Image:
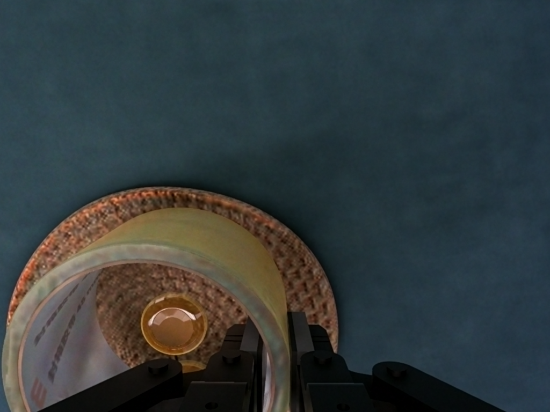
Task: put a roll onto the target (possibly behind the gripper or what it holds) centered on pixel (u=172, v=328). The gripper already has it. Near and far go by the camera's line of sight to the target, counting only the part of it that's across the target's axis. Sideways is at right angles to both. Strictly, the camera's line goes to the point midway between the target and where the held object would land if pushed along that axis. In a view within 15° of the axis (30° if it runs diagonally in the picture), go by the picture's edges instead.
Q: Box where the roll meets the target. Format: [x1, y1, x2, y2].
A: [0, 72, 340, 412]
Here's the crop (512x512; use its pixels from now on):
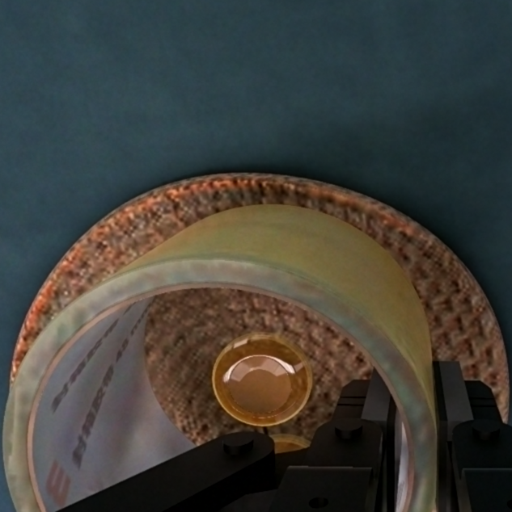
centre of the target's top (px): [259, 385]
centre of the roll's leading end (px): [277, 354]
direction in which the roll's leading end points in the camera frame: [0.00, -0.19, 0.98]
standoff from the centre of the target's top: 4.6 mm
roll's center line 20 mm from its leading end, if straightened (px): [262, 387]
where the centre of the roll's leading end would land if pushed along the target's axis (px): [280, 348]

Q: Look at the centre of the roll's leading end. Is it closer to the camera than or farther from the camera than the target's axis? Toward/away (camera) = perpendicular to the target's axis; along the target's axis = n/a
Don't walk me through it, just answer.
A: closer

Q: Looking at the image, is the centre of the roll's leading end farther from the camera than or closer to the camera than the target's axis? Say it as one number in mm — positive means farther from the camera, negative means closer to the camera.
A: -13.7

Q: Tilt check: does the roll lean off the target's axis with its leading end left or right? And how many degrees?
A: 1 degree right

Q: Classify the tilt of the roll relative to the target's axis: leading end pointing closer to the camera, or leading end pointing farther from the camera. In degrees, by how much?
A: 1 degree closer

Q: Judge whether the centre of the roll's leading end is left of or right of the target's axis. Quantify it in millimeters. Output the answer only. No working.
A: 0.8 mm right

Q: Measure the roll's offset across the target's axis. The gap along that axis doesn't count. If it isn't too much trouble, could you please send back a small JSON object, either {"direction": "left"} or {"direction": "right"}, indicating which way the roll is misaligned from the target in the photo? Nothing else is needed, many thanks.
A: {"direction": "right"}
